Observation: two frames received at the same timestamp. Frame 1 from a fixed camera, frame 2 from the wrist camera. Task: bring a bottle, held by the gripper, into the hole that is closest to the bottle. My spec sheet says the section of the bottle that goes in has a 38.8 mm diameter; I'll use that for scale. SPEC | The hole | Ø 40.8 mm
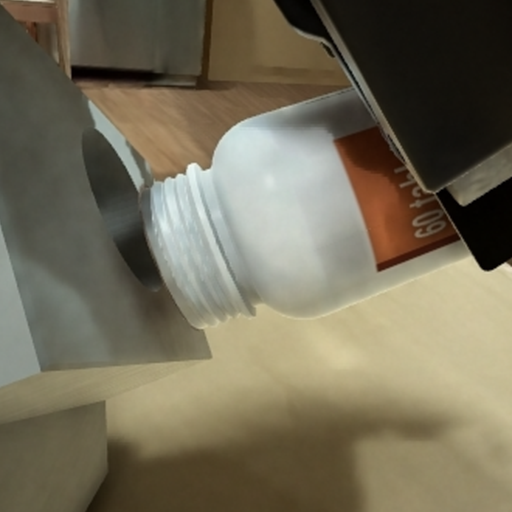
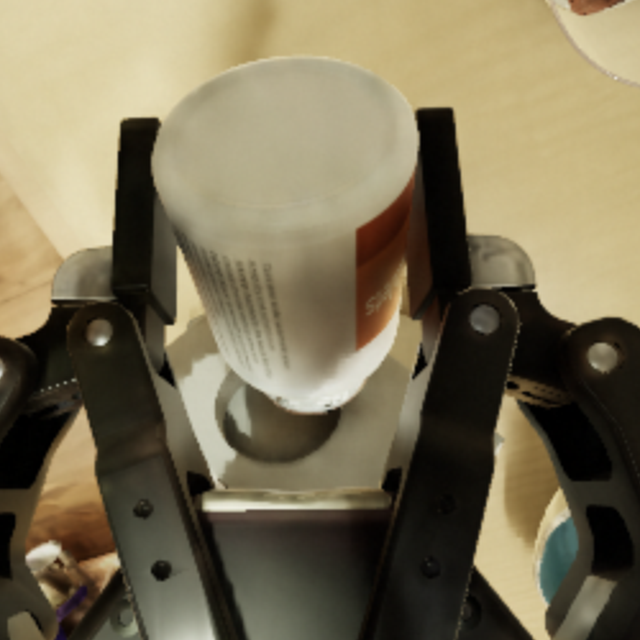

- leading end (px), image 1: (173, 259)
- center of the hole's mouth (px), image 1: (126, 210)
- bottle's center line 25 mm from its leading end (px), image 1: (276, 222)
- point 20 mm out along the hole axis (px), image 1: (211, 184)
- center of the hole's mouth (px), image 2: (277, 402)
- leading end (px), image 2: (311, 362)
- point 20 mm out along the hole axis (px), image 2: (269, 370)
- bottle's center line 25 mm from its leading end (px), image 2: (305, 317)
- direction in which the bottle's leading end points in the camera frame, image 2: [0.11, 0.55, 0.83]
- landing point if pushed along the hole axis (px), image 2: (312, 373)
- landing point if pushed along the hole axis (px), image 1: (144, 268)

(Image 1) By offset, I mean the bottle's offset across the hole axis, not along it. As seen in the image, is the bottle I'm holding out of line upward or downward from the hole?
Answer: downward

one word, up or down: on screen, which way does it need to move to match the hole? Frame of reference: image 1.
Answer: up

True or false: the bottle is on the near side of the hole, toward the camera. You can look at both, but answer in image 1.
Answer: True

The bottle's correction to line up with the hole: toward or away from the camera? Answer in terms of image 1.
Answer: Away

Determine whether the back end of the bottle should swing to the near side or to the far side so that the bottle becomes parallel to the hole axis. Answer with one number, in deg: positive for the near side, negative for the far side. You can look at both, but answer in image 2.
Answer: -1.2
